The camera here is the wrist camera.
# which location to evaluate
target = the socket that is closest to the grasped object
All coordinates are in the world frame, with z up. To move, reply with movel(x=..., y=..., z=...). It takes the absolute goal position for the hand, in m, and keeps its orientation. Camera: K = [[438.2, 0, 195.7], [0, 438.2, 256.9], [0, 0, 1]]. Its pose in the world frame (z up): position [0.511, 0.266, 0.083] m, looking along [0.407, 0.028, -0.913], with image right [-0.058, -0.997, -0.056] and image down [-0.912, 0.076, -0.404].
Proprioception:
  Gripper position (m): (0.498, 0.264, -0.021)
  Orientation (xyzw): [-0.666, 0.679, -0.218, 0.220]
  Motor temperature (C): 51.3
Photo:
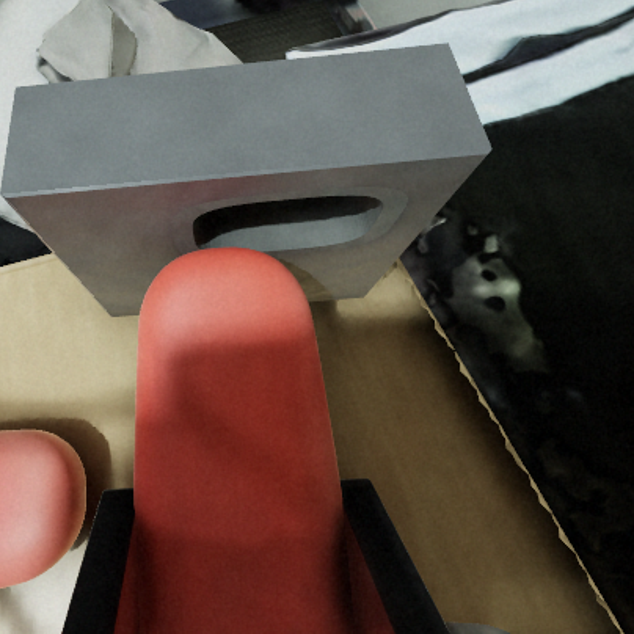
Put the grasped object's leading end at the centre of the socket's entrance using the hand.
movel(x=0.502, y=0.250, z=-0.021)
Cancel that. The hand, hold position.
movel(x=0.498, y=0.264, z=-0.021)
